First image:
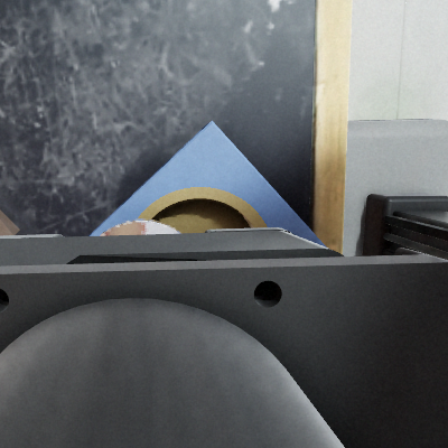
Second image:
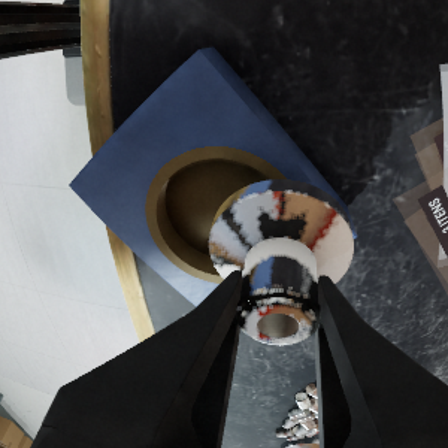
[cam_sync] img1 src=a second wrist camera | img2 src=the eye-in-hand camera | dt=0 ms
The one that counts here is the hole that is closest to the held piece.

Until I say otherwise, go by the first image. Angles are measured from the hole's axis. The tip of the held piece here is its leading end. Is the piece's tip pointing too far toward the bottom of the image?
Yes
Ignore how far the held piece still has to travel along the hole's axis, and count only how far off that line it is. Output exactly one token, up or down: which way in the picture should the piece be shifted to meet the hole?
up
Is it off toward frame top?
No
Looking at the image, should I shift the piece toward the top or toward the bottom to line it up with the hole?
Shift it toward the top of the image.
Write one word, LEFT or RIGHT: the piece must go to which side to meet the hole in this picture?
RIGHT
